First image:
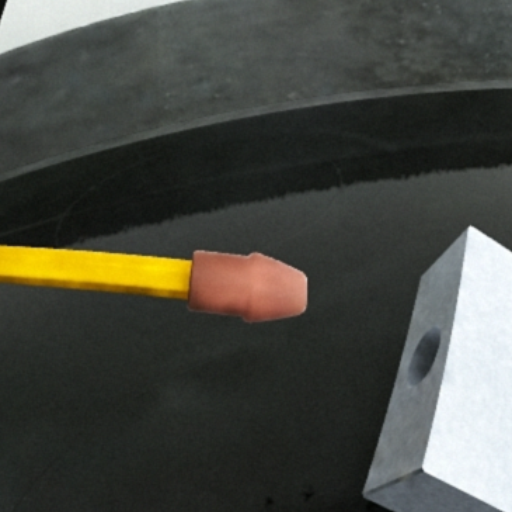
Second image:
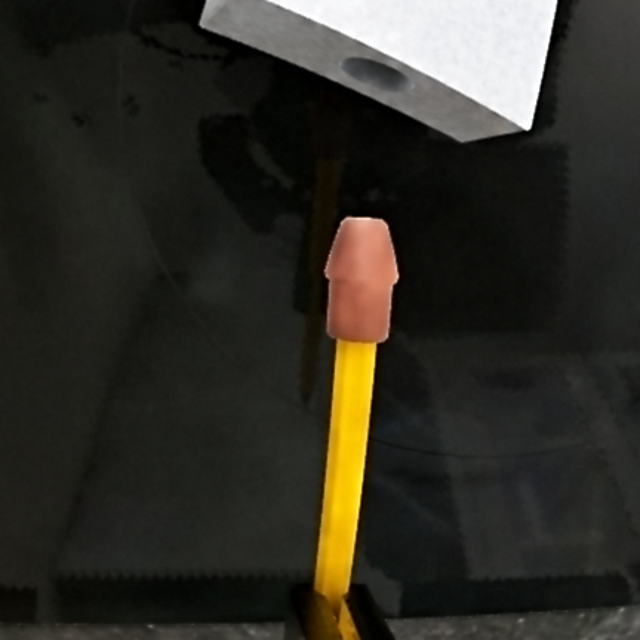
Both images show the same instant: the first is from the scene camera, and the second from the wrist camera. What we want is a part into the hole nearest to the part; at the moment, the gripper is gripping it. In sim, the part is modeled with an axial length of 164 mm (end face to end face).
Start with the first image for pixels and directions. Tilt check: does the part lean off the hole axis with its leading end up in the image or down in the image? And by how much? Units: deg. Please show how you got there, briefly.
Leading end at (305, 294)
50 mm back along its center line: (51, 267)
If it were straight, that would be at (78, 187)
The difference has a component of 82.6 px down in the image
At about 5.01 px/mm, that's 82.6 / 5.01 = 16.5 mm
Its rear end leans asin(16.5 / 50) = 19° that way, so its leading end points up in the image
=> Up, 19 deg
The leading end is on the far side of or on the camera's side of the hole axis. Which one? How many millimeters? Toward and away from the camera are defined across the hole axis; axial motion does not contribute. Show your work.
The first image: leading end at (305, 294), hole at (423, 356)
The second image: leading end at (364, 218), hole at (376, 75)
Let g be the gap along the axis, d the offset away from the first image's camera, and s the offset downward in the first image
s ≈ 0.2 mm
In the first image it looks 25.7 mm out along the axis: 0.94 g + 0.35 d = 25.7
In the second image it looks 5.0 mm across the axis (right is positive): -0.88 d + 0.47 s = 5.0
Solving: g = 29.4 mm, d = -5.6 mm
=> Camera's side, 5.6 mm
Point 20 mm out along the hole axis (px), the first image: (343, 312)
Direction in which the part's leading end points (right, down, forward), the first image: [0.99, 0.11, 0.02]
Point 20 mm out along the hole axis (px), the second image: (351, 167)
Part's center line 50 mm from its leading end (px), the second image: (344, 470)
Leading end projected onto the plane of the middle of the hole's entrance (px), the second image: (403, 78)
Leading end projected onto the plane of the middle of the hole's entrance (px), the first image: (431, 361)
